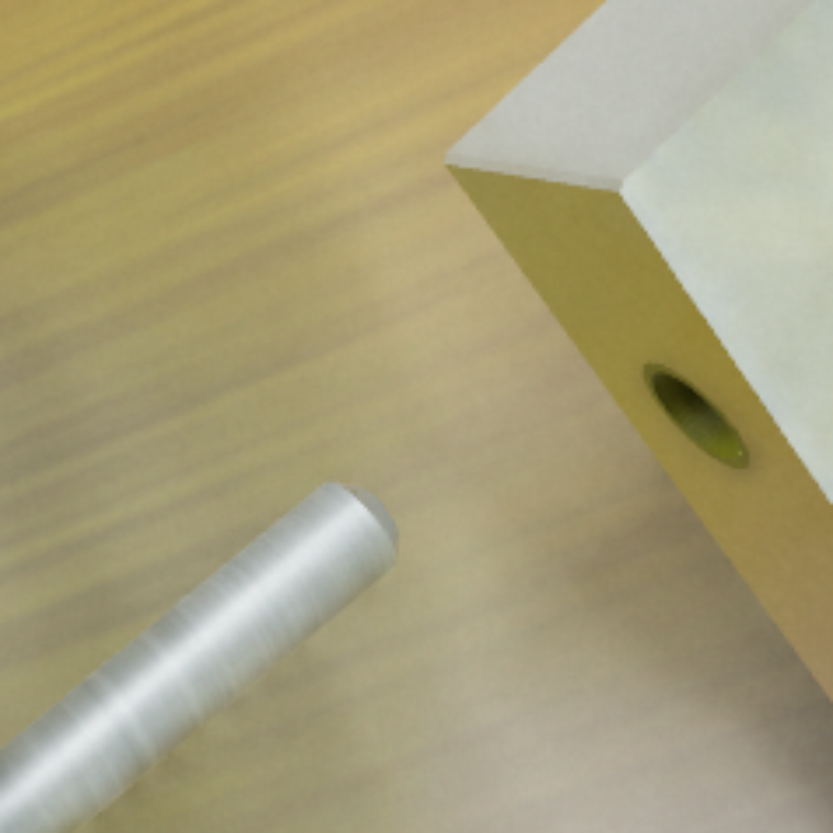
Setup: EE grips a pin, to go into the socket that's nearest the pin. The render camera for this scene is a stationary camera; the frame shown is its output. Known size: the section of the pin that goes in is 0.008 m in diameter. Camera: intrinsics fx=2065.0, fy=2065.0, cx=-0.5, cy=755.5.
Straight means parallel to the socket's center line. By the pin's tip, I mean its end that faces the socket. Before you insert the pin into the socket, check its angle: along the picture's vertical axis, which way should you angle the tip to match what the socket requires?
Up
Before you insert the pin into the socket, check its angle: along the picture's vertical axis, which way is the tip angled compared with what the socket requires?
Down
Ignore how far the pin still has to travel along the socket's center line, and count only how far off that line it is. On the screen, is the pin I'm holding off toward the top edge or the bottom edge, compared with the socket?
top
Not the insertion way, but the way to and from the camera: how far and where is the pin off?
3 mm too close to the camera
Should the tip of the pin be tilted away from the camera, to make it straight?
No
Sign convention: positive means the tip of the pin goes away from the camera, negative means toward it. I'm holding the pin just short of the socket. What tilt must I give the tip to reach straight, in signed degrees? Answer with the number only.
-8
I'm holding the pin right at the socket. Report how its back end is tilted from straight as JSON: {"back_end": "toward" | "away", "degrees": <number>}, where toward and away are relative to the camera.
{"back_end": "toward", "degrees": 8}
